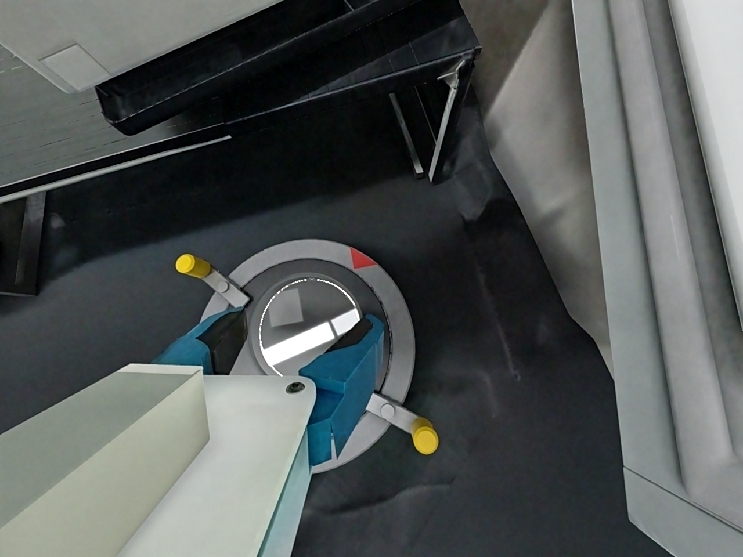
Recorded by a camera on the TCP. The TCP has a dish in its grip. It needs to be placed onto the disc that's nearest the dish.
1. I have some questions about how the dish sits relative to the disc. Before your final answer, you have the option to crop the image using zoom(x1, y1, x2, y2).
zoom(130, 120, 510, 500)
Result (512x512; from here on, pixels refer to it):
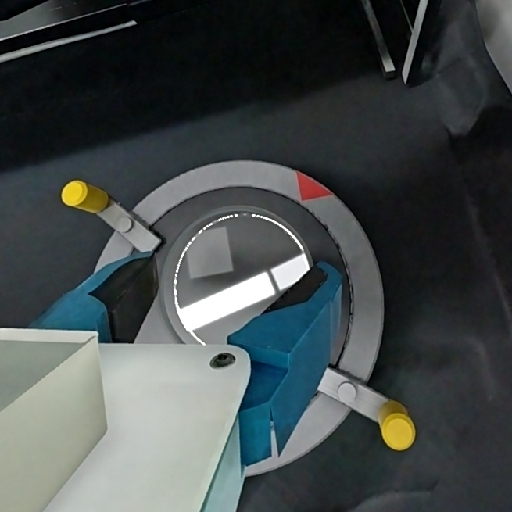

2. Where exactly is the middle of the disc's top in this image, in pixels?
[230, 301]

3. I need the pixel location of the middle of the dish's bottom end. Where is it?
[241, 283]

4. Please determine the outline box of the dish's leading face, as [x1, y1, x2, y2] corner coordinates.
[172, 212, 312, 358]

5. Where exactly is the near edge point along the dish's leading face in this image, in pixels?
[312, 280]

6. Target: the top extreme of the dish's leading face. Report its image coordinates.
[241, 212]

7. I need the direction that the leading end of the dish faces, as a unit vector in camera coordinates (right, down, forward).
[0.08, 0.14, 0.99]

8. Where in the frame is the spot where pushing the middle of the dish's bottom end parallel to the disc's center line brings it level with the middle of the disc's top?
[253, 283]

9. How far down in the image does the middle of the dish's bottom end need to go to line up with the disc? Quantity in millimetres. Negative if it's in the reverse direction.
11.4

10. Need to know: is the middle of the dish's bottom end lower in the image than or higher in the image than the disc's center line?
higher

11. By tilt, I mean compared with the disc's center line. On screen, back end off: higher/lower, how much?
Lower, 5°

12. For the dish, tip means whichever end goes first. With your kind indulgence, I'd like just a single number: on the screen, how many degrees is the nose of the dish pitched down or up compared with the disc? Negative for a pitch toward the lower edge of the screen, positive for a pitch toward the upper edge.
+5°

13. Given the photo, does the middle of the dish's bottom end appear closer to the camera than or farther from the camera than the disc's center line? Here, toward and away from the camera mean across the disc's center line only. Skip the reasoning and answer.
closer

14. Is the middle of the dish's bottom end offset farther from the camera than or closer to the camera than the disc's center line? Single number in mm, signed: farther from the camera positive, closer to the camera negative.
-16.3

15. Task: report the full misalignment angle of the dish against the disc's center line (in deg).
5°
